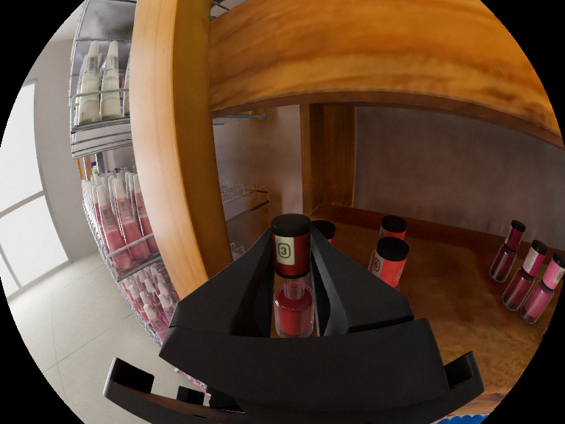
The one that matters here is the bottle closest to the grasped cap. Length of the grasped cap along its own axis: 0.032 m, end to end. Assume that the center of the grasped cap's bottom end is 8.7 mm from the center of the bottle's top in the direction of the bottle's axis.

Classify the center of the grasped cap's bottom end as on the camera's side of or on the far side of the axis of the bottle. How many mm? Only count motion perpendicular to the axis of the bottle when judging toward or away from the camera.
1.7 mm to the far side
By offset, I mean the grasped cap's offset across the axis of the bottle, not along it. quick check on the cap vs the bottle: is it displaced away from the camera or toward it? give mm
away from the camera, 1.7 mm
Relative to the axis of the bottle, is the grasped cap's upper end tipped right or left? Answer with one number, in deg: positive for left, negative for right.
1
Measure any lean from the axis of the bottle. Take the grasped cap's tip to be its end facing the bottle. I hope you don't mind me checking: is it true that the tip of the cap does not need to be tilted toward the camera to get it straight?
Yes
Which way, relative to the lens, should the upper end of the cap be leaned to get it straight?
Toward the lens
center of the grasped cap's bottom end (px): x=292, y=268
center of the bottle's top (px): x=294, y=280
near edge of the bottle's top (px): x=294, y=287
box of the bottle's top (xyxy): [283, 274, 304, 287]
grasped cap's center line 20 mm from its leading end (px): x=291, y=239
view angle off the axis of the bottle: 47°
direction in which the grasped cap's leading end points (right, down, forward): [0.06, 0.95, 0.31]
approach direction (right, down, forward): [0.04, 0.92, 0.39]
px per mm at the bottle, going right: 1.6
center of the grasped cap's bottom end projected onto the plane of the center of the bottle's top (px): x=293, y=278
